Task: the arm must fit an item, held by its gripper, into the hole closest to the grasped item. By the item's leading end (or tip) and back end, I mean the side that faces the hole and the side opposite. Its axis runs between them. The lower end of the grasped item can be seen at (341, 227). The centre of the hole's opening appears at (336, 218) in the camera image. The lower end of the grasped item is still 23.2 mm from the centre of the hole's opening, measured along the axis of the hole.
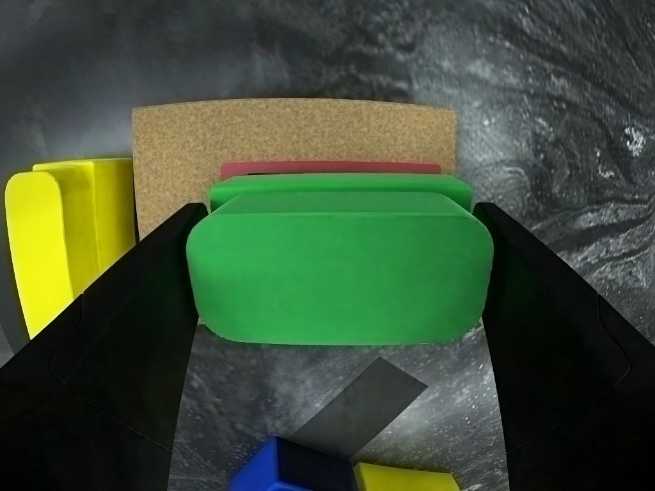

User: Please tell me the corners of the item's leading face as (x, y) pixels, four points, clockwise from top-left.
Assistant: (230, 176), (451, 174), (442, 275), (241, 275)
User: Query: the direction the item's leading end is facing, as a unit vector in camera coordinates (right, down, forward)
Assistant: [0.05, -0.34, 0.94]
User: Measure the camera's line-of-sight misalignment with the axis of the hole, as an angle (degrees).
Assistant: 15 deg
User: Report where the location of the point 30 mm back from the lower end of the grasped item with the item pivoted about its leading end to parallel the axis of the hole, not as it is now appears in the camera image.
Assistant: (367, 258)
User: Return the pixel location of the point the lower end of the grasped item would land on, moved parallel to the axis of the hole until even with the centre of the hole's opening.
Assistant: (329, 213)
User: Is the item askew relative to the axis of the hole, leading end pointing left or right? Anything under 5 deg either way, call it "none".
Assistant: right
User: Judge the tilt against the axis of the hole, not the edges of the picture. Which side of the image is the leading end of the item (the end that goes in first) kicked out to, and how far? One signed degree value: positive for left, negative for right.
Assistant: -11°
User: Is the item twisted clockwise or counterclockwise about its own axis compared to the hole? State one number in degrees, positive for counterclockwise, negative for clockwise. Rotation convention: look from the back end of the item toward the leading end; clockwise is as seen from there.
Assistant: 2
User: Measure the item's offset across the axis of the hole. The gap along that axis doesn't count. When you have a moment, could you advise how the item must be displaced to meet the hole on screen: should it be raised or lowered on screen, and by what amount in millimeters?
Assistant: Lowered, 2 mm
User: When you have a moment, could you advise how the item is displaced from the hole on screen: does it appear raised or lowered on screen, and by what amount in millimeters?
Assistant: Raised, 2 mm
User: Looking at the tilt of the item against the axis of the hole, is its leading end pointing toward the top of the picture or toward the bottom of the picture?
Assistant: up
